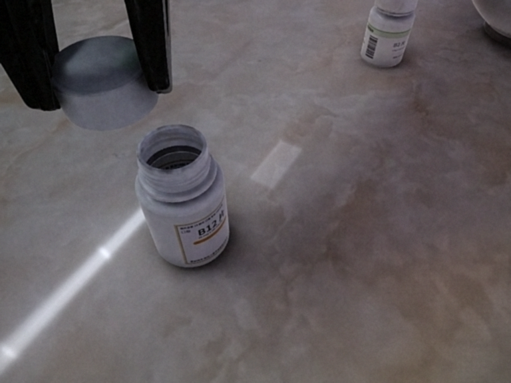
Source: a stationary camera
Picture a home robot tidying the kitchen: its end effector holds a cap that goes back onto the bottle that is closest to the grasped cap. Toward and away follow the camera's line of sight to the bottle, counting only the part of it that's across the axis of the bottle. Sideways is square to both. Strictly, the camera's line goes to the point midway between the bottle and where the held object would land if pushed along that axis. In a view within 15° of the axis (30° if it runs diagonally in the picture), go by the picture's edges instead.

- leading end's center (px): (112, 98)
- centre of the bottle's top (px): (171, 146)
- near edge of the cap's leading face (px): (119, 129)
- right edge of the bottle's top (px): (205, 137)
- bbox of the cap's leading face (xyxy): [63, 70, 159, 131]
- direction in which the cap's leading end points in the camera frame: [0.00, 0.60, 0.80]
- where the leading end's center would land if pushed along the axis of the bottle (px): (129, 147)
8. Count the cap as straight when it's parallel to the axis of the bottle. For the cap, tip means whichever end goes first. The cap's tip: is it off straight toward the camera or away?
Away, by 3.0°.
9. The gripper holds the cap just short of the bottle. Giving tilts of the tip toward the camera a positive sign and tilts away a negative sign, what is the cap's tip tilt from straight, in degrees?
-3.0°
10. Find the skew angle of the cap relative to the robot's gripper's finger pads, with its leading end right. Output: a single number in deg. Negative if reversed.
0.2
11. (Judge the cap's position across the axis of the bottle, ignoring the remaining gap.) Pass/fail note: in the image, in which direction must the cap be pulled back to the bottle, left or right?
Right
